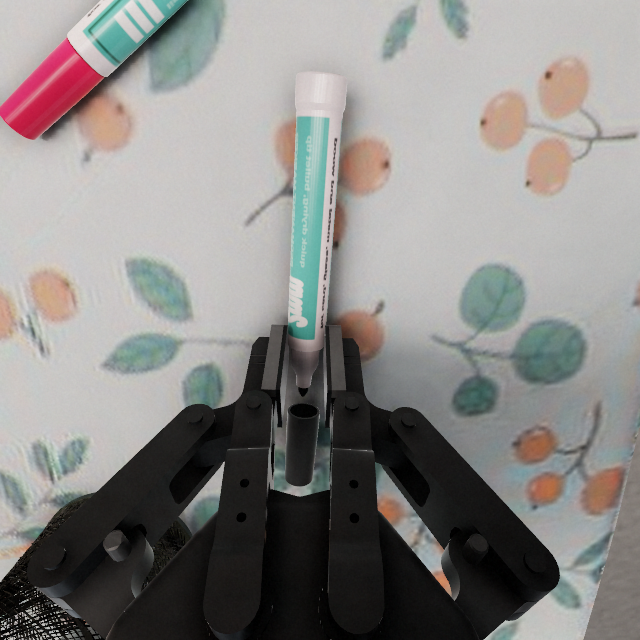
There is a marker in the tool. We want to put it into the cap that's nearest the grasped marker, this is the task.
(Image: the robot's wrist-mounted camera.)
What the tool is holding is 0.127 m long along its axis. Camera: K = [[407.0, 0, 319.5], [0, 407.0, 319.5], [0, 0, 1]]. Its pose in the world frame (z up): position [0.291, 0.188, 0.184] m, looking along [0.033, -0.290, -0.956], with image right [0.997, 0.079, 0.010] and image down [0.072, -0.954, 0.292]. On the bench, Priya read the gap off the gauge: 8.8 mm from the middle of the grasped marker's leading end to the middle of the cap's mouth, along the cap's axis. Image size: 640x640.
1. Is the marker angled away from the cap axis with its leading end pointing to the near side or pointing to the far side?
far side

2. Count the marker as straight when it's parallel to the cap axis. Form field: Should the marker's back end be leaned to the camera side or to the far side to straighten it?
The back end should be leaned 5° to the far side.

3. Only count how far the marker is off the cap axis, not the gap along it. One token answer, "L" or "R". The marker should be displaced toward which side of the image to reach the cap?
R

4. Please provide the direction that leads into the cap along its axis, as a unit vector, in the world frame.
[0.00, -1.00, 0.00]

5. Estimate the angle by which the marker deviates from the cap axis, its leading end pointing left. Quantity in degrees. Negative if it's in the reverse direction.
-1

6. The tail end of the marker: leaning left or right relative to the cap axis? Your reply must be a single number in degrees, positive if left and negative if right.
1

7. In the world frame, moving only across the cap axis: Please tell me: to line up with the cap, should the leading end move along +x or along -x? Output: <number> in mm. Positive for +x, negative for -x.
1

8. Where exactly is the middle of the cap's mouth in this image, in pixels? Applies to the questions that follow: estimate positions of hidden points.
(303, 410)

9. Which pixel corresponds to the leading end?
(302, 395)

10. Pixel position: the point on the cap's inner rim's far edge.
(304, 403)

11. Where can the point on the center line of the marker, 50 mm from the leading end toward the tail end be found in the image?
(309, 291)

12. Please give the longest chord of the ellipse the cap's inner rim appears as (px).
27 px

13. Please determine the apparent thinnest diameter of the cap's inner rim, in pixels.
14 px

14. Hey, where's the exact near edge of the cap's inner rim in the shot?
(303, 417)

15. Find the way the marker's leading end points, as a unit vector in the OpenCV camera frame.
[-0.07, 0.92, 0.38]

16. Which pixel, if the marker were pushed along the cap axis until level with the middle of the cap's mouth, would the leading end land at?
(301, 412)

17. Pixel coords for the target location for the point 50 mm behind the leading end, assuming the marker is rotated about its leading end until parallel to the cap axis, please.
(310, 289)
